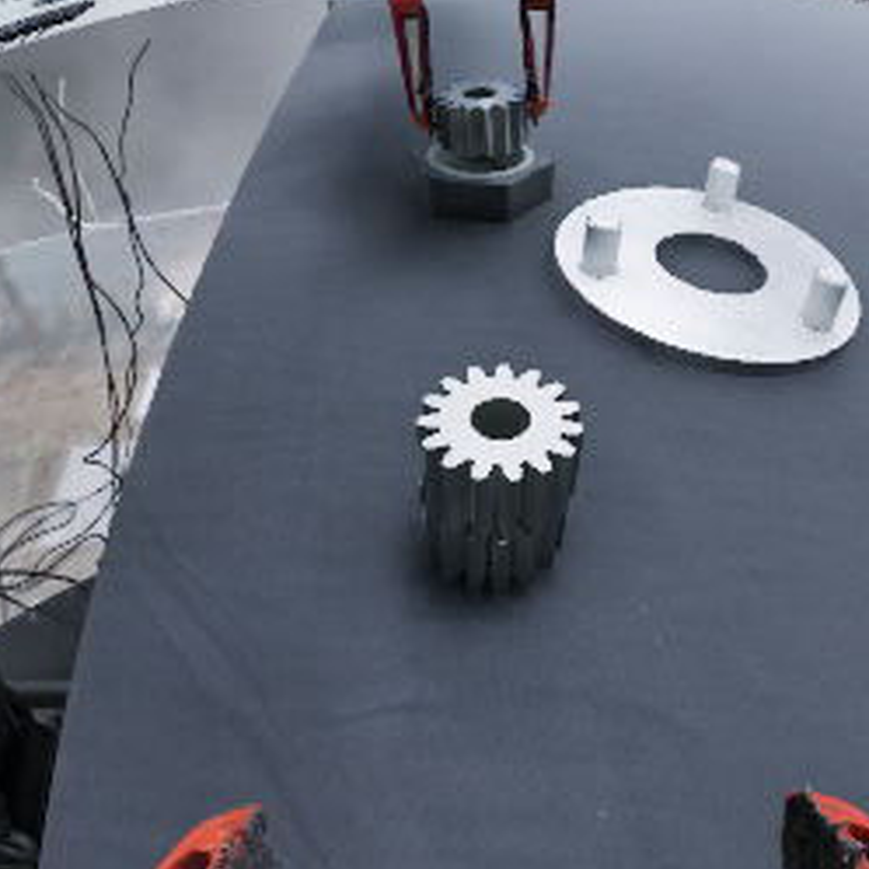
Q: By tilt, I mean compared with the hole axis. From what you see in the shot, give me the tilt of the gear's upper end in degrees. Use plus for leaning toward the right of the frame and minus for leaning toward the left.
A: -4.2°
